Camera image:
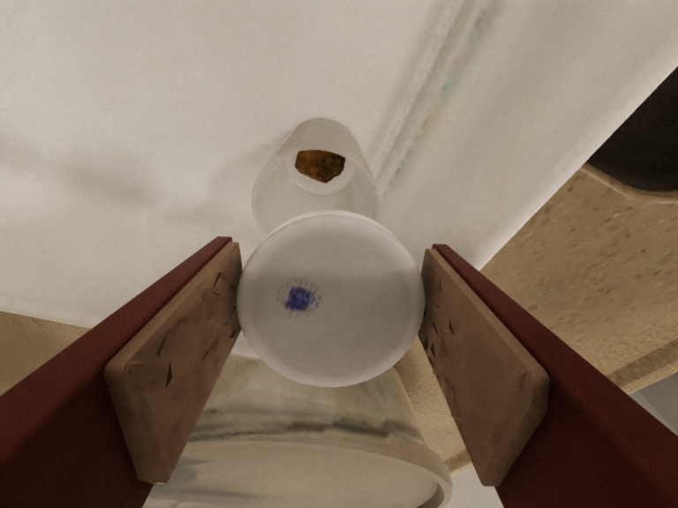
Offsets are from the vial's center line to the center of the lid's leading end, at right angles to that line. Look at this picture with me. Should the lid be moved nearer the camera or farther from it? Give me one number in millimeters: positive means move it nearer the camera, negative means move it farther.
+10.4 mm
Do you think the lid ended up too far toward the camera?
No
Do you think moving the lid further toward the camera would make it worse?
No
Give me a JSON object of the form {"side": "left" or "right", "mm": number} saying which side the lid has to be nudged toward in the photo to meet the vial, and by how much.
{"side": "left", "mm": 5.5}
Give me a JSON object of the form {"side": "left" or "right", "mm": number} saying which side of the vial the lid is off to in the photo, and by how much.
{"side": "right", "mm": 5.5}
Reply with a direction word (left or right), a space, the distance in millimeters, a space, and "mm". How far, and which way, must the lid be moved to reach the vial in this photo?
left 5.5 mm
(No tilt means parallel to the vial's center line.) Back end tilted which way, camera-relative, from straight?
Toward the camera.
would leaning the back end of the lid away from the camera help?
yes
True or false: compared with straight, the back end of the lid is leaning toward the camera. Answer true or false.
true
